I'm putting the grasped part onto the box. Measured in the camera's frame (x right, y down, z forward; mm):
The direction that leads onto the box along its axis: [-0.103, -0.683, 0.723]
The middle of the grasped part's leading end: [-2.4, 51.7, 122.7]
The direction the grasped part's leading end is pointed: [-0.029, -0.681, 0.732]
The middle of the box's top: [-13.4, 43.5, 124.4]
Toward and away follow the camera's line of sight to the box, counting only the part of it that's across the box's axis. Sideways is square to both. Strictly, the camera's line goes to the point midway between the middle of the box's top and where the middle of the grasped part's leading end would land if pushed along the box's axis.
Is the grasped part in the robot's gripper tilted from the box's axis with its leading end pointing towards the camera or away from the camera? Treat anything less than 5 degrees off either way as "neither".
neither
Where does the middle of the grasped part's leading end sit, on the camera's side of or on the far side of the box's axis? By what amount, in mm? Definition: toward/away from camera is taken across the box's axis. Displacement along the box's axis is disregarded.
far side, 5 mm
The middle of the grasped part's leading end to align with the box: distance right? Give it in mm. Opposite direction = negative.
-10
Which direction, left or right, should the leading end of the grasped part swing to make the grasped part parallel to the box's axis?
left
